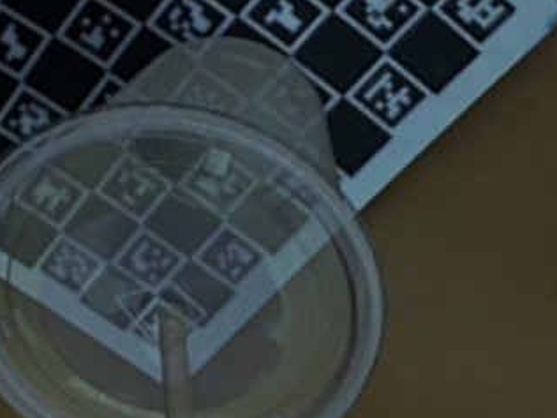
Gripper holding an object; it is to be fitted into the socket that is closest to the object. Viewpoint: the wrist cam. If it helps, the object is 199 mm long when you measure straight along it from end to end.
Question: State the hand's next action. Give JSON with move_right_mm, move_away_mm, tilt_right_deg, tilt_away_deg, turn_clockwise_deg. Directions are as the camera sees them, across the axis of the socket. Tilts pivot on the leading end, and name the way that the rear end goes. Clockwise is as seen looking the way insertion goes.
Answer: {"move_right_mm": -2.8, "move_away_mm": 3.0, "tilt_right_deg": -13, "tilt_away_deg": -5, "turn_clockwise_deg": 0}

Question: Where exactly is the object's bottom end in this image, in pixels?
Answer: (170, 313)

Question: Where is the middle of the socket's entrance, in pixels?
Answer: (157, 314)

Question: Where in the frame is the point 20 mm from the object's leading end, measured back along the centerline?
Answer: (175, 371)

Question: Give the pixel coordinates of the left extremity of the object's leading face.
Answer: (157, 311)

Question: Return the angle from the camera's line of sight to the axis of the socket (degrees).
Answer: 32°

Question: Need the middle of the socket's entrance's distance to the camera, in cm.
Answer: 26.8 cm

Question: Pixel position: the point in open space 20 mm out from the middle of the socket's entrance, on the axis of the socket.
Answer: (143, 361)

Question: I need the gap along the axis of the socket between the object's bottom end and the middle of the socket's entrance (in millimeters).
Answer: 2.8 mm

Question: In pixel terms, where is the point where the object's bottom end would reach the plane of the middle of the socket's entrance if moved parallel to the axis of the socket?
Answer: (172, 307)

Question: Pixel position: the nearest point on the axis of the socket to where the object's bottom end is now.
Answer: (155, 320)

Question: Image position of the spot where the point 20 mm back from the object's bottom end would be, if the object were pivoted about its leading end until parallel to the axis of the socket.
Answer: (157, 360)
